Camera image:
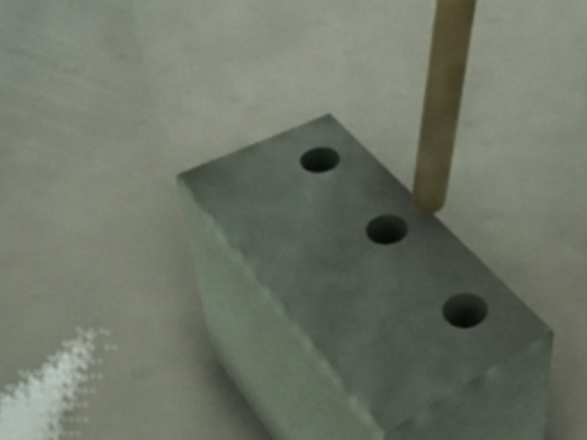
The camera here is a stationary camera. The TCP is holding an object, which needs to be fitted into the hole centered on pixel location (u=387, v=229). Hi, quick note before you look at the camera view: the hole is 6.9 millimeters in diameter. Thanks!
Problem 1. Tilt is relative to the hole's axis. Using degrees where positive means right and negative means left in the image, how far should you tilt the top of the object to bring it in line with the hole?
-6°
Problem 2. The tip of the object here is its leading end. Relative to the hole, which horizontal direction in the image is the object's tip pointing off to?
Left
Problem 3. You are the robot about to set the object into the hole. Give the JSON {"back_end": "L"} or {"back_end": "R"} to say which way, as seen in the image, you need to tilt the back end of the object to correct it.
{"back_end": "L"}
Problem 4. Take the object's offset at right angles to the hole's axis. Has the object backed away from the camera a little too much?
Yes
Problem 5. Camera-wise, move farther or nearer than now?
Nearer
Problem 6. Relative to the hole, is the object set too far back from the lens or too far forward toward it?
Too far back from the lens, 4.7 mm.
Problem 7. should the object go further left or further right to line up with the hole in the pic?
further left
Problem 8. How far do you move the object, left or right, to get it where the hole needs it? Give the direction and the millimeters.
6.8 mm left
